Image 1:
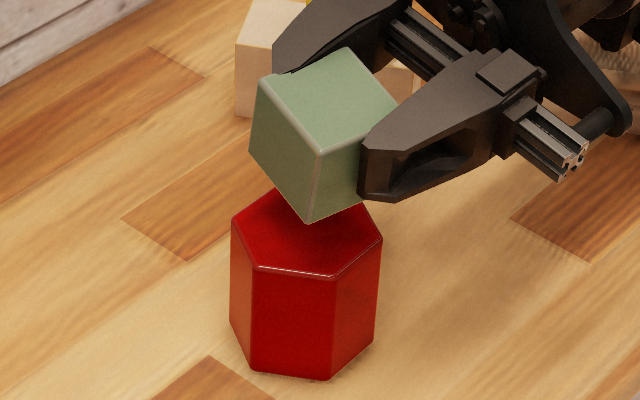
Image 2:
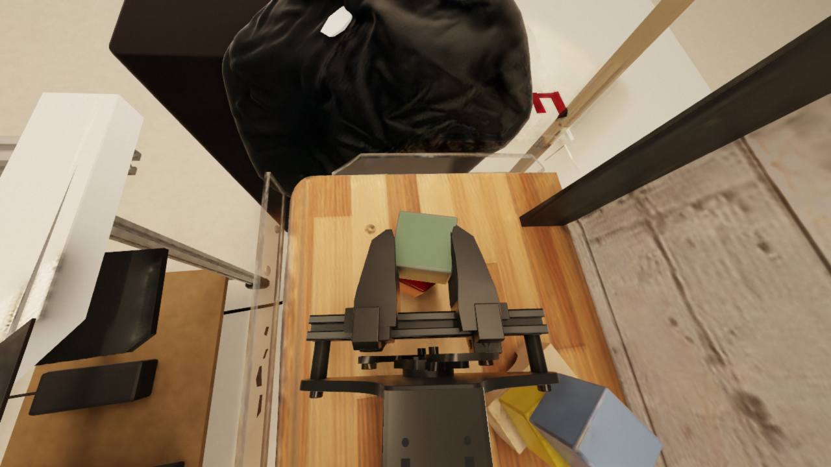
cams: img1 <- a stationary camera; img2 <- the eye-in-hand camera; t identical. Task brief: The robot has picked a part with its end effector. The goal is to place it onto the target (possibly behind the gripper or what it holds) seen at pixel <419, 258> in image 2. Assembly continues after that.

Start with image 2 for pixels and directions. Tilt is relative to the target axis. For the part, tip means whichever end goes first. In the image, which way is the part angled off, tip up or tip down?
Tip down
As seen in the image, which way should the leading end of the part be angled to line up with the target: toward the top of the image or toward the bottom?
top
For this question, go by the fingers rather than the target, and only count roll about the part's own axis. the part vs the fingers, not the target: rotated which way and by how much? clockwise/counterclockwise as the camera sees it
clockwise, 10°
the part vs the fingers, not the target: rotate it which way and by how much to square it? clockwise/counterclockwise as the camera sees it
counterclockwise, 10°
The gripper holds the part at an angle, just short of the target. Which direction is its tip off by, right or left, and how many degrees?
Right, 10 degrees
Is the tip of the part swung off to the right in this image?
Yes.
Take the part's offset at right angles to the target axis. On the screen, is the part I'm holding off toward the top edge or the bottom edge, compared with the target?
bottom
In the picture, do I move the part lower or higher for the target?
Move it higher in the picture.
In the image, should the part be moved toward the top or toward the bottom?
Top
